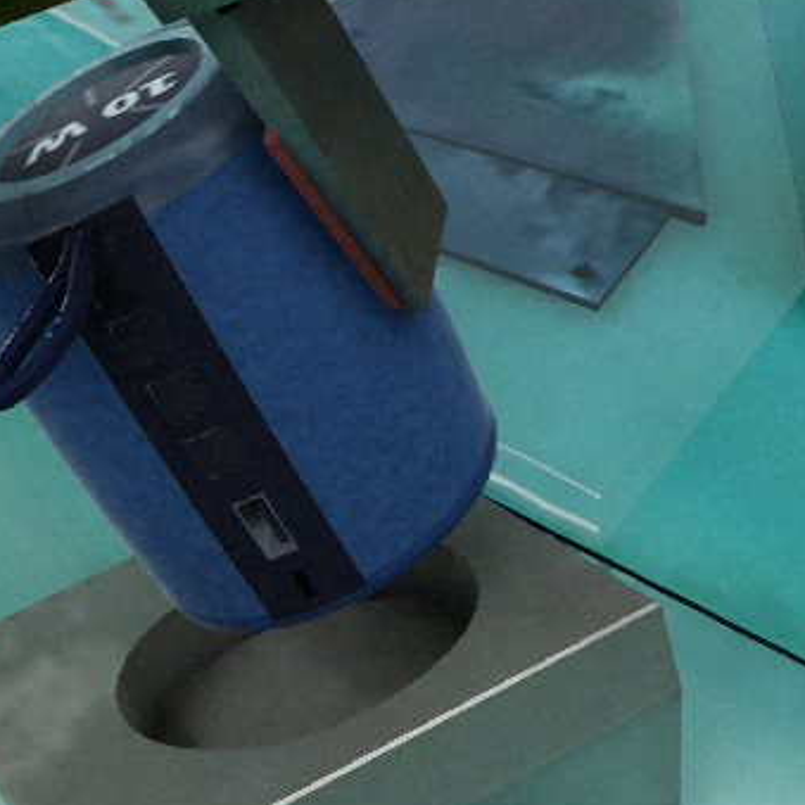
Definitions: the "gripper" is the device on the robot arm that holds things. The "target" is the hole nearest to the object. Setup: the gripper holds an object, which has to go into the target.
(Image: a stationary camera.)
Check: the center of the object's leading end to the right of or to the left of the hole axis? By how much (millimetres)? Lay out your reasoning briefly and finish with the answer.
Leading end at (330, 503), hole at (295, 634)
Gap along the axis ≈ 19.7 mm
Pushed straight in, it lands at (359, 586)
Its miss has a component of 76.3 px to the right
Scale that way ≈ 4.93 px/mm
Offset = 76.3 / 4.93 = 15.5 mm
So: right, 15.5 mm
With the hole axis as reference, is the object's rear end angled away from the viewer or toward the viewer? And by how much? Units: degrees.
toward, 6 deg
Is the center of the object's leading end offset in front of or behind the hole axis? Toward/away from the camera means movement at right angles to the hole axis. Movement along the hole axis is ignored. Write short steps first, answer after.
Leading end at (330, 503), hole at (295, 634)
Gap along the axis ≈ 19.7 mm
Pushed straight in, it lands at (359, 586)
Its miss has a component of 23.6 px away from the viewer
Scale that way ≈ 2.28 px/mm
Offset = 23.6 / 2.28 = 10.4 mm
So: behind
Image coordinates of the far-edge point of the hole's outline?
(270, 555)
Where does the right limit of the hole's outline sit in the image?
(476, 569)
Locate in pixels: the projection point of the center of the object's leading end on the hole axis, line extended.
(263, 550)
